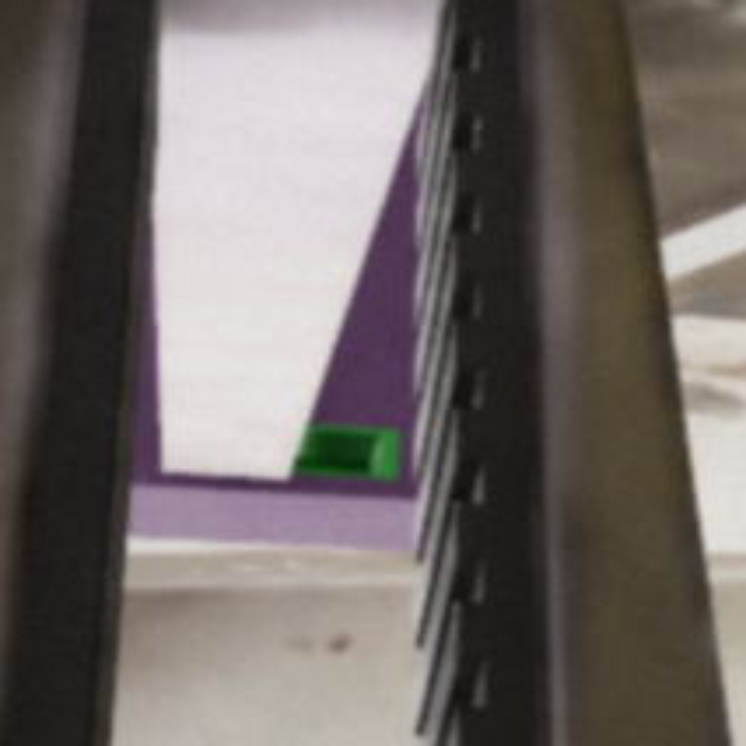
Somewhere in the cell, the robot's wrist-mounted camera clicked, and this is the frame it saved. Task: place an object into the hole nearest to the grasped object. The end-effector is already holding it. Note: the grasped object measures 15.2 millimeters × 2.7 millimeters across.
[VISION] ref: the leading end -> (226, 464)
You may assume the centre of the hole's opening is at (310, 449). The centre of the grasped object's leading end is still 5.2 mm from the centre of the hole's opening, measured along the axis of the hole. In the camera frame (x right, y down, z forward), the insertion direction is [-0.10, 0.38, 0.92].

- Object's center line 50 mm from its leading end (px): (235, 402)
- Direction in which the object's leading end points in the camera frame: [-0.10, 0.33, 0.94]
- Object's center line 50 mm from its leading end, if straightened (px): (236, 379)
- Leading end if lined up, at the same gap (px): (313, 442)
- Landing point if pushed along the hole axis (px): (225, 471)
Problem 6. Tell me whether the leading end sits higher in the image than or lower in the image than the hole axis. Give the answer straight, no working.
Lower
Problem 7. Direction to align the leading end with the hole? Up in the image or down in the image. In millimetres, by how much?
Up, 2.8 mm
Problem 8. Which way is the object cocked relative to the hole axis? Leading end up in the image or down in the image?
Up
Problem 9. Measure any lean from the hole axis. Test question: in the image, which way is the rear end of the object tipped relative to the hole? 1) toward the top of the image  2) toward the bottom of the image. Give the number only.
2
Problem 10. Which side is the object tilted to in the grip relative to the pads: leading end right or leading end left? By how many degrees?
Left, 1°
